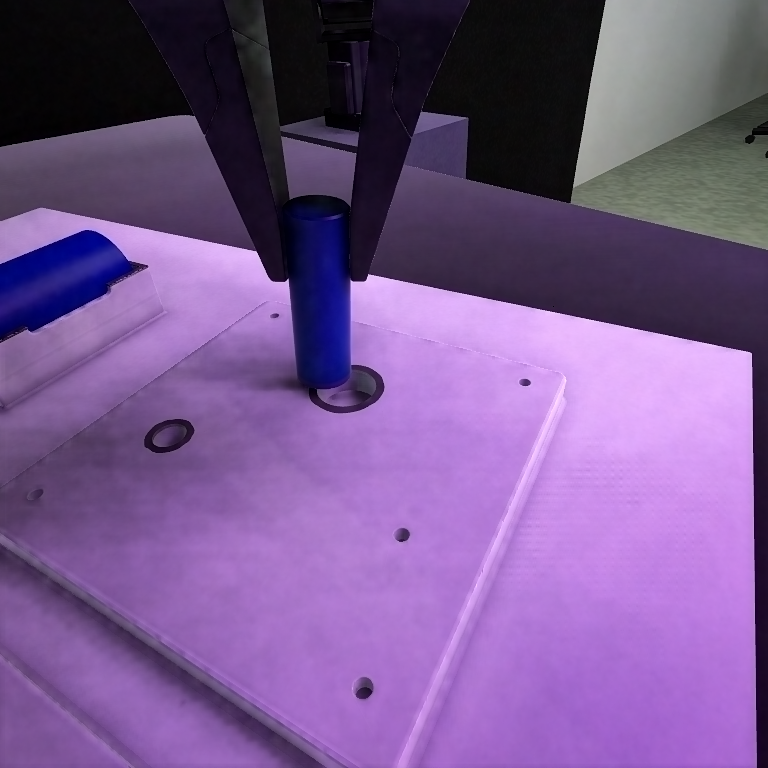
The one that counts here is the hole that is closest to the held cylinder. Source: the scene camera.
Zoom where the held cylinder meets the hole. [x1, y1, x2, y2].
[200, 210, 480, 490]
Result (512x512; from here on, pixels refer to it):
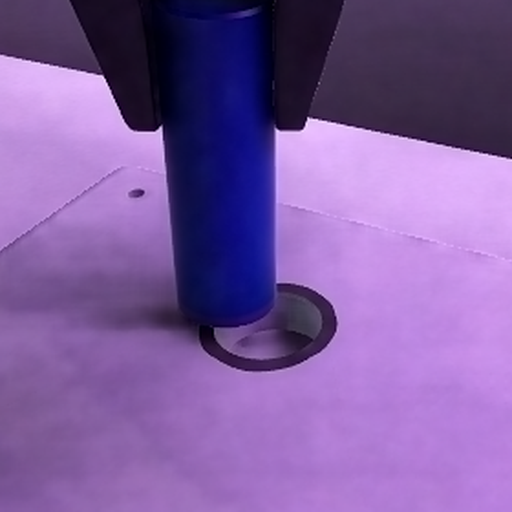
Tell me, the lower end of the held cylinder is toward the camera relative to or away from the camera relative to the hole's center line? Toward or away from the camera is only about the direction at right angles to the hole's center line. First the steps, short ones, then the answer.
Leading end at (226, 299), hole at (267, 324)
Gap along the axis ≈ 1.9 mm
Pushed straight in, it lands at (228, 308)
Its miss has a component of 20.5 px away from the camera
Scale that way ≈ 3.81 px/mm
Offset = 20.5 / 3.81 = 5.4 mm
Answer: Away
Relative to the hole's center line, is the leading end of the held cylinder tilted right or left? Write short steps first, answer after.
Leading end at (226, 299)
30 mm back along its center line: (219, 130)
If it were straight, that would be at (200, 128)
The difference has a component of 18.6 px right
At about 7.17 px/mm, that's 18.6 / 7.17 = 2.6 mm
Its top leans asin(2.6 / 30) = 5° that way, so its leading end points left
Answer: Left
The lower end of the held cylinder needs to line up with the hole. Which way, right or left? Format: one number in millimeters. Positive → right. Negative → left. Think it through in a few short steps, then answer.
Leading end at (226, 299), hole at (267, 324)
Gap along the axis ≈ 1.9 mm
Pushed straight in, it lands at (228, 308)
Its miss has a component of 37.0 px left
Scale that way ≈ 6.29 px/mm
Offset = 37.0 / 6.29 = 5.9 mm
Answer: 5.9
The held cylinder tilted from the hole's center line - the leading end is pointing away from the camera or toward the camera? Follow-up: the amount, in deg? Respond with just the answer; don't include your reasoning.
Away, 2°
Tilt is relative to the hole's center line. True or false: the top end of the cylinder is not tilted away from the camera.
True
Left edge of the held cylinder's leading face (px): (177, 302)
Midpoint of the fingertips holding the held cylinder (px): (229, 122)
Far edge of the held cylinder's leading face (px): (223, 270)
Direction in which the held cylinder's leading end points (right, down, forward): [-0.04, 0.78, 0.63]
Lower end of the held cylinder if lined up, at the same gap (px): (266, 314)
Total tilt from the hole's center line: 5°
